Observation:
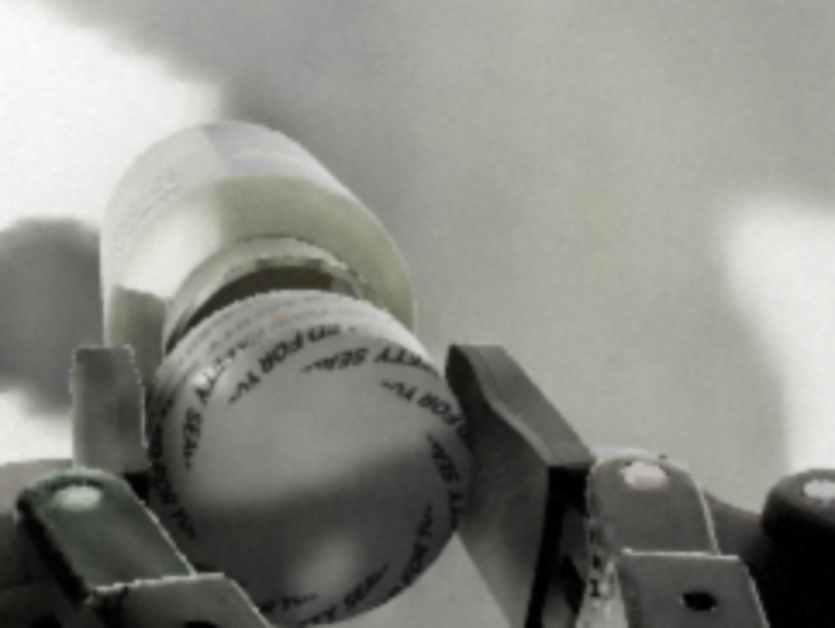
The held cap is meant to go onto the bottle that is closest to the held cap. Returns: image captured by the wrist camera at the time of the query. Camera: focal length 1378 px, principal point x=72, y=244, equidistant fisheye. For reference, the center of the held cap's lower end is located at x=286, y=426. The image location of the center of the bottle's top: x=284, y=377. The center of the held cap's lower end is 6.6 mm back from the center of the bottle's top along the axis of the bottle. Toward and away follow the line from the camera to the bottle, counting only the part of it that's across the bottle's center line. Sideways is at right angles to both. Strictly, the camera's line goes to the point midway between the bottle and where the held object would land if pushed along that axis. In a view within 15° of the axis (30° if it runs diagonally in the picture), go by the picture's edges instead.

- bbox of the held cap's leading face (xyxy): [143, 289, 426, 552]
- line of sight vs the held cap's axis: 26°
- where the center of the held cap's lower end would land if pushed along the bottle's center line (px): x=279, y=409
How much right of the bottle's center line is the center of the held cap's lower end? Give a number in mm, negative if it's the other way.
-2.3
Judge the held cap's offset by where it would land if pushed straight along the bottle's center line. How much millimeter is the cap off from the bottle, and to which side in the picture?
2.3 mm to the left
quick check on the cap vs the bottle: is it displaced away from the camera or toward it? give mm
away from the camera, 3.8 mm
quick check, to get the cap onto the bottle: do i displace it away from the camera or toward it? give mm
toward the camera, 3.8 mm
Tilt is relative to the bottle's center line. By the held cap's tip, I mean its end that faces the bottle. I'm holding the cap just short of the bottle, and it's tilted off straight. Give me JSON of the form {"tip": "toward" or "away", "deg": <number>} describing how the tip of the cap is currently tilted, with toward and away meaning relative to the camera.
{"tip": "toward", "deg": 4}
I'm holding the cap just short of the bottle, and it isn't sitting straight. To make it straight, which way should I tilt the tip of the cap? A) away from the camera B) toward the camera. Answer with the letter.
A
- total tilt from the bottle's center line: 4°
